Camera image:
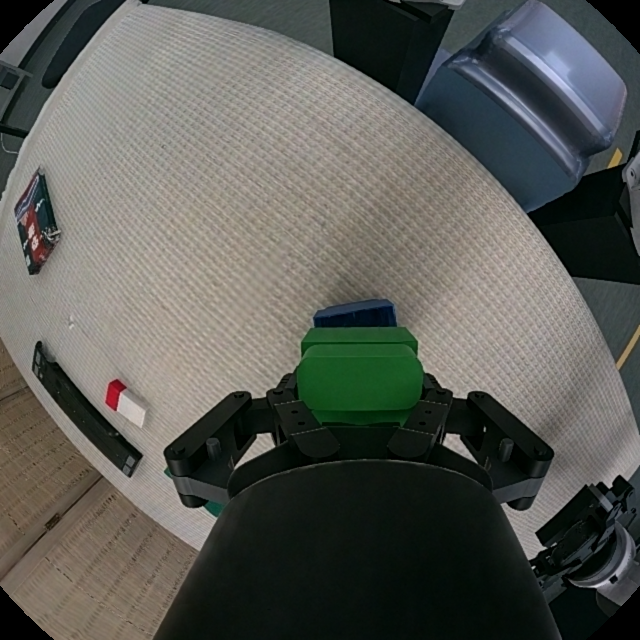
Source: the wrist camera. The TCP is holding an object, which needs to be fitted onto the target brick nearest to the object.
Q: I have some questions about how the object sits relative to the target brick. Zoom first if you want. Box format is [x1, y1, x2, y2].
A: [260, 300, 430, 470]
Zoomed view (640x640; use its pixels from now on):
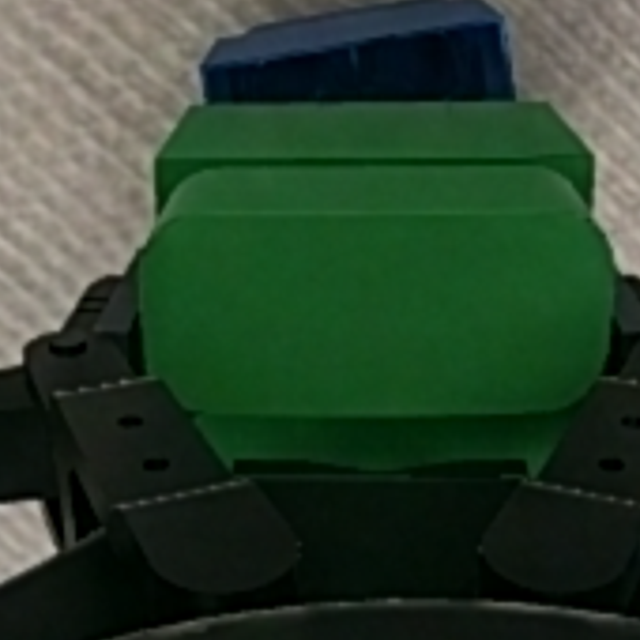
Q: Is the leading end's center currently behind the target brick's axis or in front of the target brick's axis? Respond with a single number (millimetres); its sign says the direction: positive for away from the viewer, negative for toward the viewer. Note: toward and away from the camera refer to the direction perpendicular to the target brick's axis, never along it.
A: 6.0
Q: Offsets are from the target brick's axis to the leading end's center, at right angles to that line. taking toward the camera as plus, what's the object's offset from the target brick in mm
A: -6.0 mm
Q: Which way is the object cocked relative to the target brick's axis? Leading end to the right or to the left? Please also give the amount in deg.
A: right, 1 degree
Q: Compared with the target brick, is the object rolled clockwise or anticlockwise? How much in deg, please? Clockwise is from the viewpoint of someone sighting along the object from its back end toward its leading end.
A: clockwise, 9 degrees
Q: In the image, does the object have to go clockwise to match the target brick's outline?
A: No.
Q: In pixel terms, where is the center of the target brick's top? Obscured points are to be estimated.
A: (374, 187)
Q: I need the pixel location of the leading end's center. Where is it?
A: (368, 272)
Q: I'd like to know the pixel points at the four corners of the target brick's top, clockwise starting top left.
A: (197, 64), (504, 13), (538, 301), (251, 346)
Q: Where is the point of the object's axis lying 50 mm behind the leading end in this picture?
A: (374, 403)
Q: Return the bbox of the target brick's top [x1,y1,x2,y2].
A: [197, 13, 538, 346]
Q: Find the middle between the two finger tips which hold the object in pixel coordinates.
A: (370, 306)
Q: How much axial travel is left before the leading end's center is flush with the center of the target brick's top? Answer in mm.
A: Hard to tell from this far: probably 18 to 41 mm. A closer look would settle it.
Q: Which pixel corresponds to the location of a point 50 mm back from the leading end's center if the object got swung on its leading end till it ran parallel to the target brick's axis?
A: (383, 403)
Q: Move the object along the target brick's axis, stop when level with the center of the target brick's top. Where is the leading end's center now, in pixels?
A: (362, 217)
